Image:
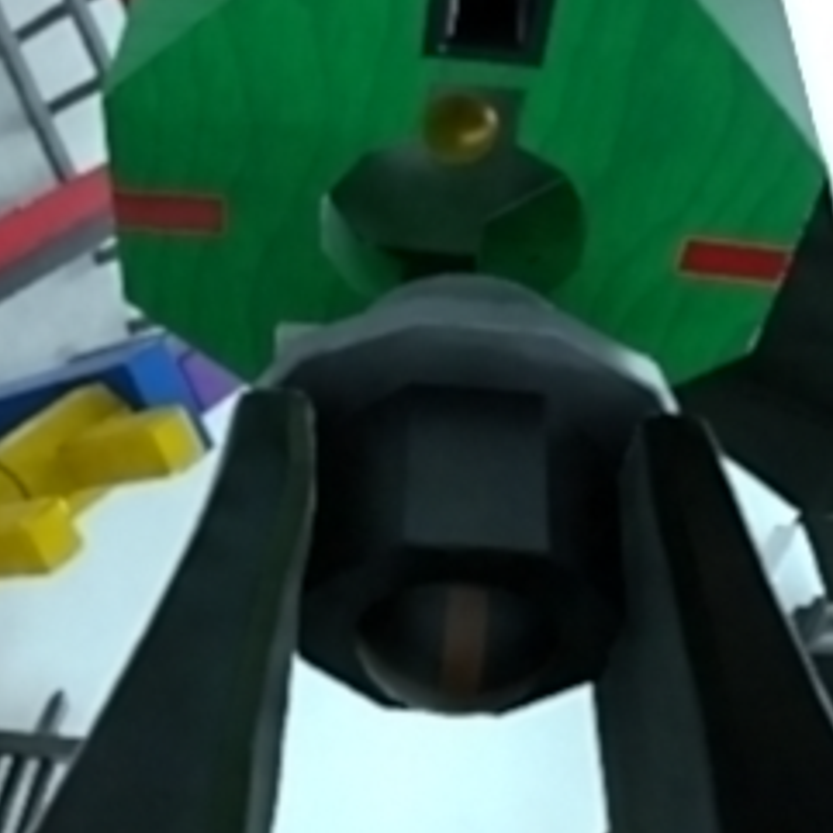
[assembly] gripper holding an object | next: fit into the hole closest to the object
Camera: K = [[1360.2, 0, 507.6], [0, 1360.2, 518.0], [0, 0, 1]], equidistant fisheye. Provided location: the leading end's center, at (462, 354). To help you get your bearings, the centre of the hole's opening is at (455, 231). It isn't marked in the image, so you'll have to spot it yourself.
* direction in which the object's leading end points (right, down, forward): [-0.01, -0.80, 0.60]
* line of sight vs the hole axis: 45.6°
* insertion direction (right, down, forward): [0.00, -0.84, 0.54]
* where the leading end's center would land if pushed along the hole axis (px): (463, 287)
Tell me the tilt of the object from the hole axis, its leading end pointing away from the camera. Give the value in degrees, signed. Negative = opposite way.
4.4
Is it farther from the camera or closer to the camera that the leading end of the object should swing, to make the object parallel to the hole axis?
closer
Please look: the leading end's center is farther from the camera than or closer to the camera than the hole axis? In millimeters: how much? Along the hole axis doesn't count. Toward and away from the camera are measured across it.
8.0 mm farther
